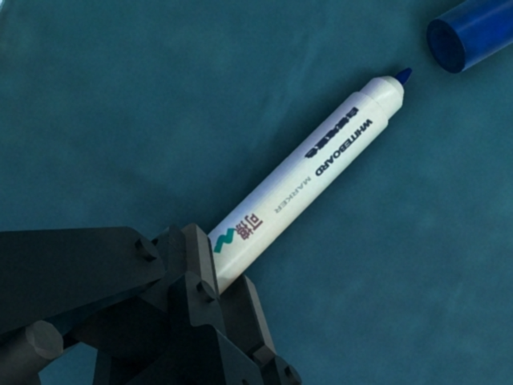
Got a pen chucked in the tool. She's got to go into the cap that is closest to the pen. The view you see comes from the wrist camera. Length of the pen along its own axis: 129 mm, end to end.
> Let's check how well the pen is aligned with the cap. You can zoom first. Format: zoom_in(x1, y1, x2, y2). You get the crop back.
zoom_in(343, 0, 513, 170)
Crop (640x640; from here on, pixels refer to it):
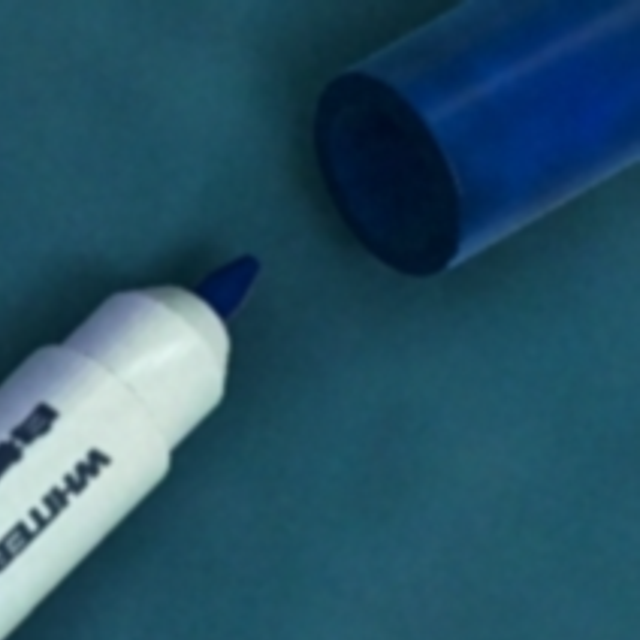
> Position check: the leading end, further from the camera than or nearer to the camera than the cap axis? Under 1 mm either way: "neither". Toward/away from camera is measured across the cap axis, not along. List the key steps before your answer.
Leading end at (251, 262), cap at (382, 178)
Gap along the axis ≈ 11.4 mm
Pushed straight in, it lands at (359, 200)
Its miss has a component of 30.3 px further from the camera
Scale that way ≈ 6.13 px/mm
Offset = 30.3 / 6.13 = 4.9 mm
Answer: Further
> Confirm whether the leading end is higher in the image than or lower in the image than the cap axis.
Lower
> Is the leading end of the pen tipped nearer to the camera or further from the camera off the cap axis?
Further
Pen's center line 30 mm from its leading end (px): (23, 489)
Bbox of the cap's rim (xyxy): [330, 103, 436, 251]
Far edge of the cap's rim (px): (346, 199)
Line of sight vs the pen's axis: 59°
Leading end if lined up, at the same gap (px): (270, 242)
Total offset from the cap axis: 5.0 mm
